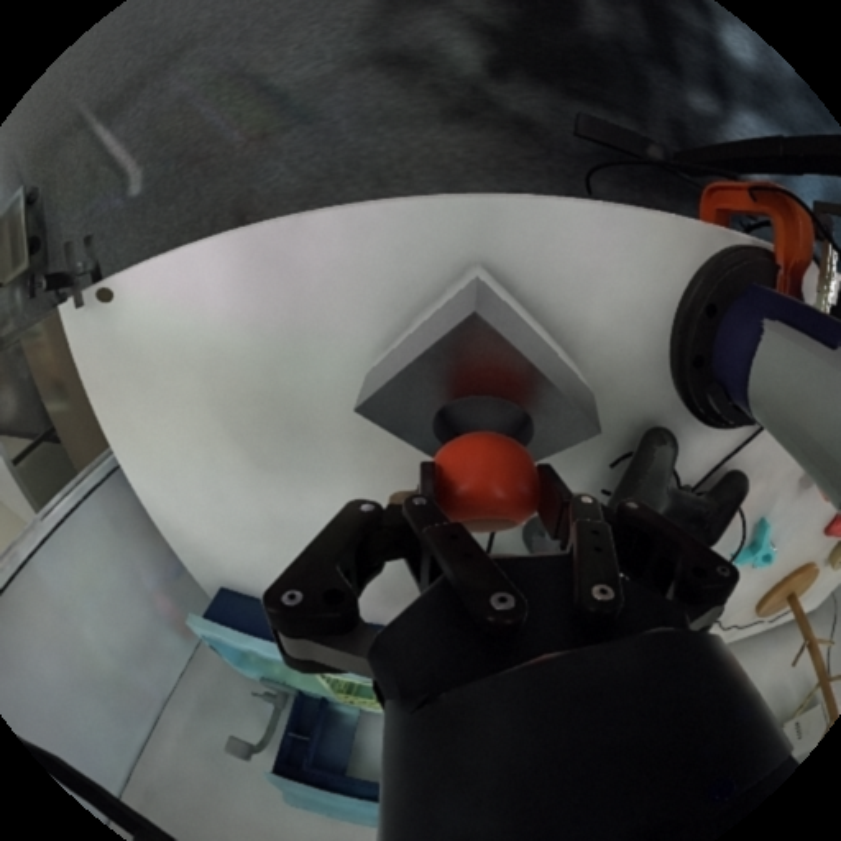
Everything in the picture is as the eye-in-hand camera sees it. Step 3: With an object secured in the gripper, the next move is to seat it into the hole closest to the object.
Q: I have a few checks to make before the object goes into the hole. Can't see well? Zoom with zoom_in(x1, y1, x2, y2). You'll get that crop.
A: zoom_in(360, 360, 590, 590)
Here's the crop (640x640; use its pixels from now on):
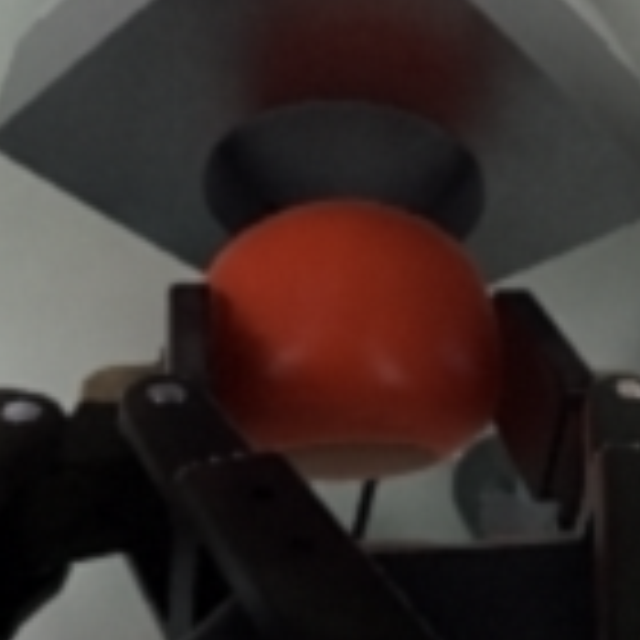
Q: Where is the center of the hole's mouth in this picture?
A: (343, 197)
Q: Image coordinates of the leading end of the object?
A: (337, 237)
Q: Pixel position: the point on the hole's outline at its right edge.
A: (485, 206)
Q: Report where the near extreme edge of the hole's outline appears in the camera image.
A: (349, 100)
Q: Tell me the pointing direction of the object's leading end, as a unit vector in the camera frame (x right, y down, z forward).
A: [0.03, -0.86, 0.50]
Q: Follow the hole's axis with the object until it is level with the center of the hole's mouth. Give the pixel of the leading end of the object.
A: (340, 197)
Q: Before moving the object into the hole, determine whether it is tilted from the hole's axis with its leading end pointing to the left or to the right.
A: left
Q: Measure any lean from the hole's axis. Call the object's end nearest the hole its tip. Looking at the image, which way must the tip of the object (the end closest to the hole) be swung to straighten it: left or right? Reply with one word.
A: right
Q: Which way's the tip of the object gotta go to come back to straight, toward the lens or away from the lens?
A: Away
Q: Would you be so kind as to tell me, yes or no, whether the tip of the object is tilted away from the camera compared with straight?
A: No
